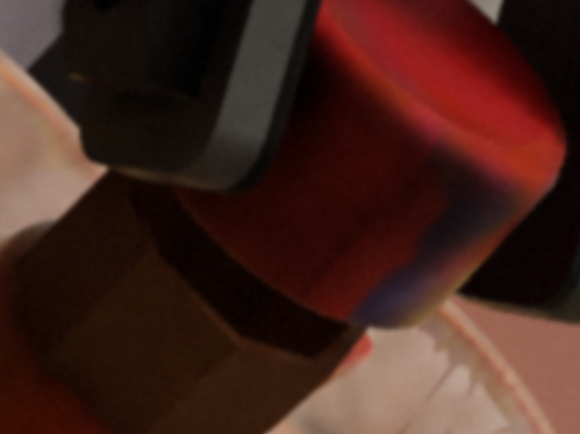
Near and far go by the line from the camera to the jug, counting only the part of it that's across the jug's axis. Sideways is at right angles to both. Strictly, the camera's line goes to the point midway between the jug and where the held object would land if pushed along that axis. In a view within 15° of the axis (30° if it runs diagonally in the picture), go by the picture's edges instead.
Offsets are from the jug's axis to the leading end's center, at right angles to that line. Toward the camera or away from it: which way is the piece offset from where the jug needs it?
Away

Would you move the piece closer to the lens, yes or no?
Yes

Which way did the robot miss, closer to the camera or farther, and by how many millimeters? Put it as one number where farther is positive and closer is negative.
+5.4 mm

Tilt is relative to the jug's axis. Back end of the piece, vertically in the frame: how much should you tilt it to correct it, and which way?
6°, down
